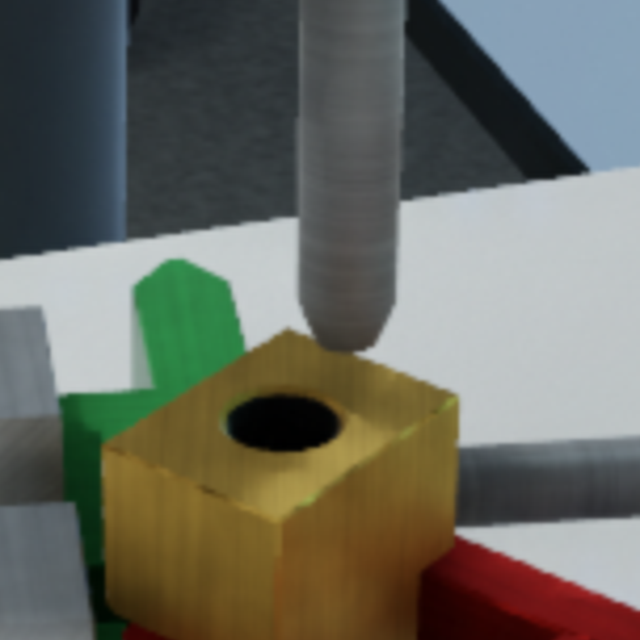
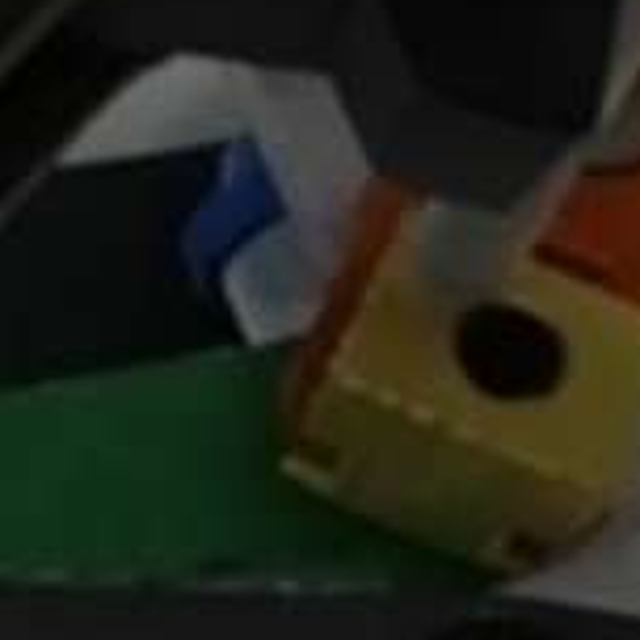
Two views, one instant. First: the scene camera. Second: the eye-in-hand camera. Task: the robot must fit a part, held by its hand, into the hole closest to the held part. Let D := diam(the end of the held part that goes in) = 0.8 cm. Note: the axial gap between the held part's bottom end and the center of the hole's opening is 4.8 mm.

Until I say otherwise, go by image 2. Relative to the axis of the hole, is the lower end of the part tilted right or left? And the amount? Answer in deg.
0°
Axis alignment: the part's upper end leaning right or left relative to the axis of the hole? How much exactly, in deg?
0°
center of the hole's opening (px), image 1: [282, 419]
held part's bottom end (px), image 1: [345, 340]
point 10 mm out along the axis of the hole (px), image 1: [284, 311]
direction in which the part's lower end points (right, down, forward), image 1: [-0.01, 0.86, 0.52]
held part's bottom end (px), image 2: [450, 280]
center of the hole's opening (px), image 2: [510, 350]
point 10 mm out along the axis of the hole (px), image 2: [544, 299]
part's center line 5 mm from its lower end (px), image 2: [464, 253]
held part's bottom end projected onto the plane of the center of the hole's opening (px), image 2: [436, 304]
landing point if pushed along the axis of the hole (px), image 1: [344, 390]
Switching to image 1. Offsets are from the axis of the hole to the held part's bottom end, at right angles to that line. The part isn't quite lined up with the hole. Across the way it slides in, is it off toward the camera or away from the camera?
away
